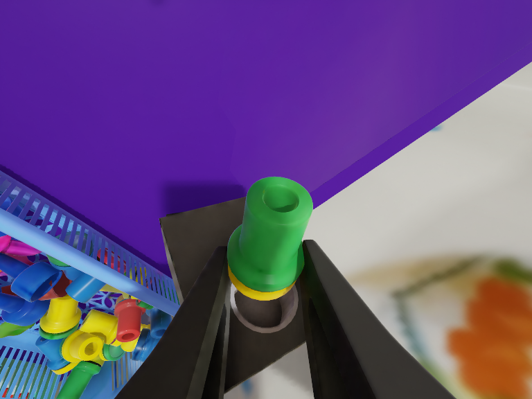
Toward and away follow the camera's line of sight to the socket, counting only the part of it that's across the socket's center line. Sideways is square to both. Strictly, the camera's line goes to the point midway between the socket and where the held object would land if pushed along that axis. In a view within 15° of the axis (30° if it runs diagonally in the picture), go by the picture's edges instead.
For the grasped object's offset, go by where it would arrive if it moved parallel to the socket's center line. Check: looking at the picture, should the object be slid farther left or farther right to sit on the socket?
Farther right
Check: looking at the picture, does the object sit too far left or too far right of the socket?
Too far left
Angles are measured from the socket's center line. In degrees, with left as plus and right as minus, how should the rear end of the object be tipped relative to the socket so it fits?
-4.4°
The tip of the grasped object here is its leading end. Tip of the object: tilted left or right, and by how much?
Right by 4.4°
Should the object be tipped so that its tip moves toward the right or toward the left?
Its tip should move toward the left.
